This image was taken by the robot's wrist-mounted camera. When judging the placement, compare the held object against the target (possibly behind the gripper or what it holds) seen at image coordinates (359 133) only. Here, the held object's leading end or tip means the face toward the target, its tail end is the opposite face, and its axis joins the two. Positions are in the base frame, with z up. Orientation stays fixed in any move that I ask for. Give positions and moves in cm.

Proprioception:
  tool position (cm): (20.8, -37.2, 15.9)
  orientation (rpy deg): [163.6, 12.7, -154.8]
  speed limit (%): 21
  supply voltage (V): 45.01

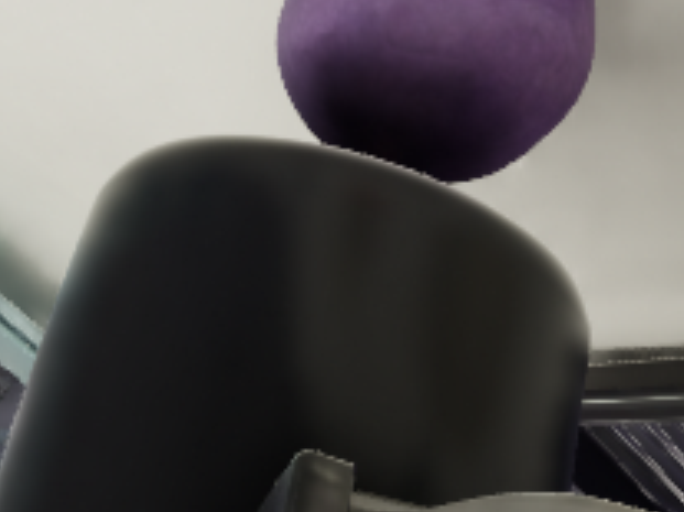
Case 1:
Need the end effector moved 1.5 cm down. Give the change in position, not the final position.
(0.0, 0.0, -1.5)
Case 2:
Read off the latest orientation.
[163.6, 12.7, -154.8]
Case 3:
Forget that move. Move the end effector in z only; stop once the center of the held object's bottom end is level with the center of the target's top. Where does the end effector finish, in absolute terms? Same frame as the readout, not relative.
(20.8, -37.2, 13.8)
